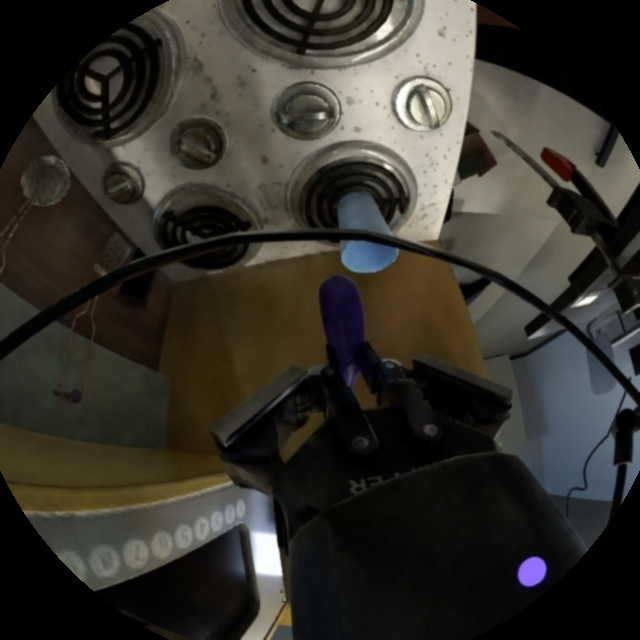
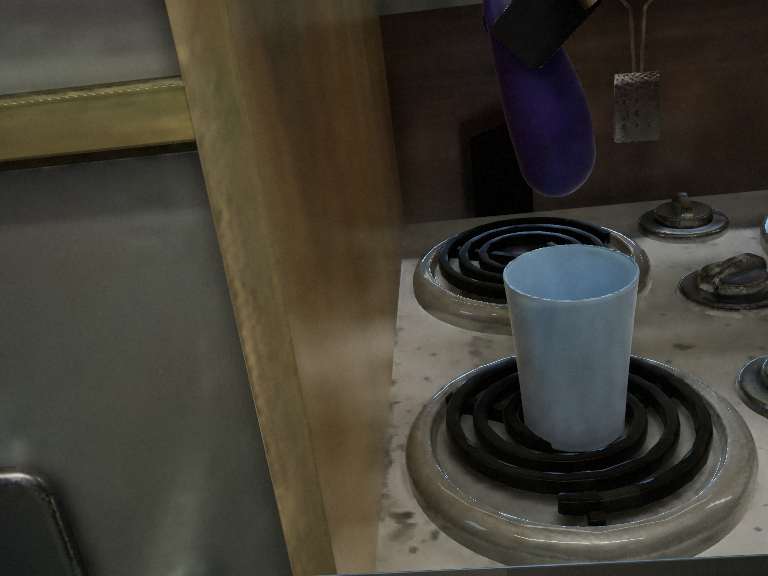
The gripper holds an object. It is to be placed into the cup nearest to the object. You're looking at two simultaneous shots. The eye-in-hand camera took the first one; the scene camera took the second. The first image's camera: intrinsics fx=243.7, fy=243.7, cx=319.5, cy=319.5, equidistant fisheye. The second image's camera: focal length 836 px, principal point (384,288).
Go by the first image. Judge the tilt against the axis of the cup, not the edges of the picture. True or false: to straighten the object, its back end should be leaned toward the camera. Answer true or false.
true
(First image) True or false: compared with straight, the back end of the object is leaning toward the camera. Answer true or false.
false
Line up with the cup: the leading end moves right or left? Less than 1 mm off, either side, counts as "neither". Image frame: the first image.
right
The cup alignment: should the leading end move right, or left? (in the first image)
right
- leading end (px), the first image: (335,276)
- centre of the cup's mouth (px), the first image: (370,255)
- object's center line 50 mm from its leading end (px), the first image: (345,340)
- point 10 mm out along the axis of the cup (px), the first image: (372,264)
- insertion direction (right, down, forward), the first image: [-0.08, -0.89, 0.44]
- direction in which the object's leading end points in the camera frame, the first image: [-0.13, -0.97, 0.22]
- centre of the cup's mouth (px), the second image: (570,271)
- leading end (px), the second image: (565,192)
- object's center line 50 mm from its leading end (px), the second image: (529,68)
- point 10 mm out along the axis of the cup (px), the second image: (569,245)
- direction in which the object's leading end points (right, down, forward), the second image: [0.35, 0.84, 0.41]
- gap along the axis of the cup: 1.90 cm
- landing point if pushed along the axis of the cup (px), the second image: (566,238)
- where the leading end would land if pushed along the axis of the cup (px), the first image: (332,257)
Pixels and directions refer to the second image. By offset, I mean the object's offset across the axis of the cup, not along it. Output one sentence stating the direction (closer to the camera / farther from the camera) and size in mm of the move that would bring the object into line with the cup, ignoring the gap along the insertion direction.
Move it 30.9 mm closer to the camera.
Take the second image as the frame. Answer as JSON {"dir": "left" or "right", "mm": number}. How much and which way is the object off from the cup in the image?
{"dir": "left", "mm": 0.9}
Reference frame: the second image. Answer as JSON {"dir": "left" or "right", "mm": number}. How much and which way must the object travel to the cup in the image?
{"dir": "right", "mm": 0.9}
